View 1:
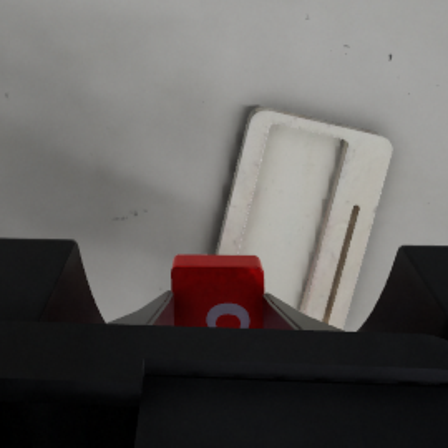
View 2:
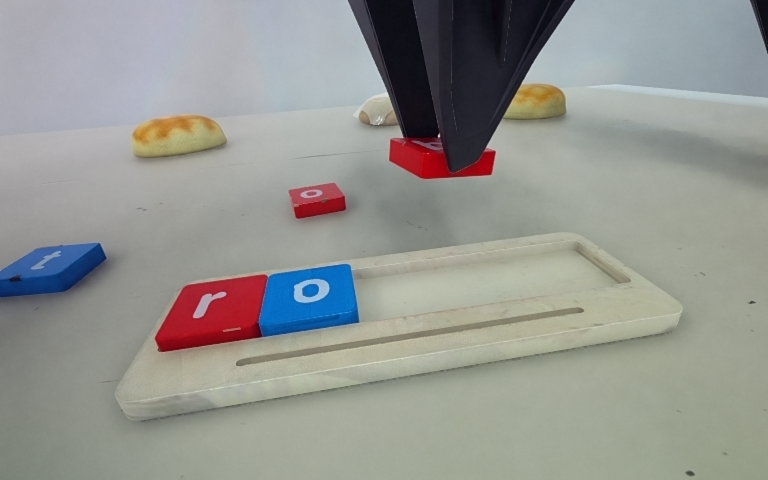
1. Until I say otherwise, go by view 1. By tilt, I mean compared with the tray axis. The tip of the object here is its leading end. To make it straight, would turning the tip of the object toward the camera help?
Yes

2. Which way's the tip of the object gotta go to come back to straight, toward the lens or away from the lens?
Toward

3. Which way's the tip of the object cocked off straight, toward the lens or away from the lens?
Away

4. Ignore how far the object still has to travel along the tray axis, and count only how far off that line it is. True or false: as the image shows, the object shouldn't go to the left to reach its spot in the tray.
True

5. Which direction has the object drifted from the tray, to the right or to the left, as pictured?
It has drifted to the left.

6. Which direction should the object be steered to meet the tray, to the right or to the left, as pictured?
It should be steered to the right.

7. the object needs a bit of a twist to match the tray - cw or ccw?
cw

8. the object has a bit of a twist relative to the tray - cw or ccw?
ccw

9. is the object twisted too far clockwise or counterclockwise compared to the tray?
counterclockwise
